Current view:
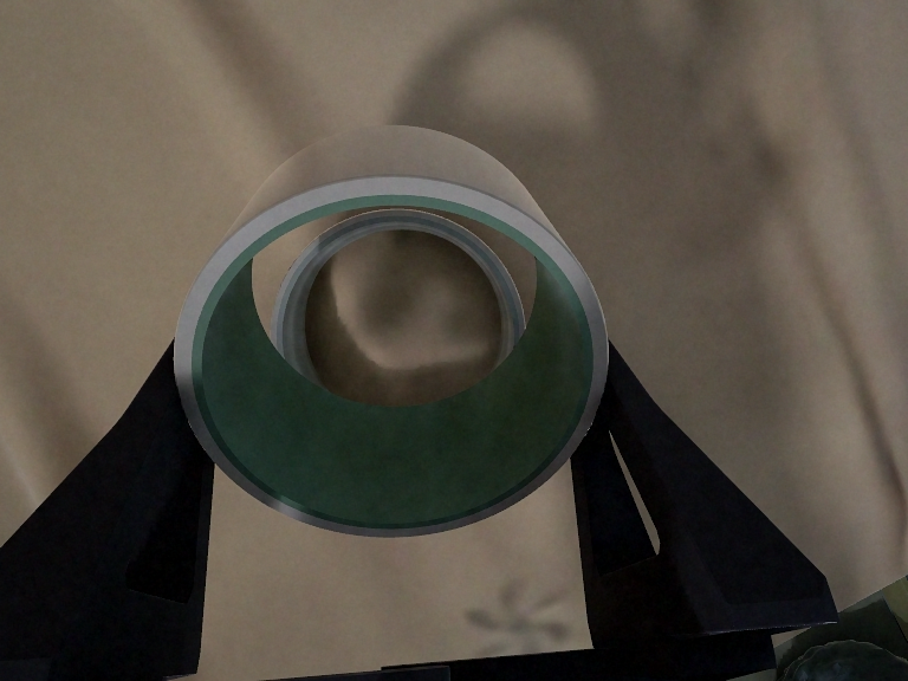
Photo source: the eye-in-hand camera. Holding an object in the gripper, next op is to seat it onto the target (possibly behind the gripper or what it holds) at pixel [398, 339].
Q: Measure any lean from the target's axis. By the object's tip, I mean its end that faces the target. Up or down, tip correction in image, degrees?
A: Down 23.1°

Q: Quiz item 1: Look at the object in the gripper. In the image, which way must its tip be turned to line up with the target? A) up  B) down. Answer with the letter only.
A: B

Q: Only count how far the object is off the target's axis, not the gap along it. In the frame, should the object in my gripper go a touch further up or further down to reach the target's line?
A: down

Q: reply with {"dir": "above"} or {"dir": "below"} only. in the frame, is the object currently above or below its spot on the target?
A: {"dir": "above"}

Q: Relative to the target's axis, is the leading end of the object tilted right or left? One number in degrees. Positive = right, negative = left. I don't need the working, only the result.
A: -3.6

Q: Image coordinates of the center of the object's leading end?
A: [397, 292]

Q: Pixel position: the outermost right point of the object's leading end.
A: [554, 288]

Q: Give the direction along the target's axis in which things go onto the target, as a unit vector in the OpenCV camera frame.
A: [-0.03, -0.12, 0.99]

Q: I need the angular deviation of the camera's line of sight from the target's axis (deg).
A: 7.7°

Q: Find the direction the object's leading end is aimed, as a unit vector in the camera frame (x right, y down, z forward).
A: [-0.09, -0.50, 0.86]

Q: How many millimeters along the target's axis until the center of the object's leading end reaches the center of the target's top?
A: Unclear when looking along the axis: roughly 28 to 48 mm. A look from the side would help.

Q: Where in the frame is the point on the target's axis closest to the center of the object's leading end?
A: [390, 353]

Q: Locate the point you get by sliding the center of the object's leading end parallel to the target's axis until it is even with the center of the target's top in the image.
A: [404, 288]
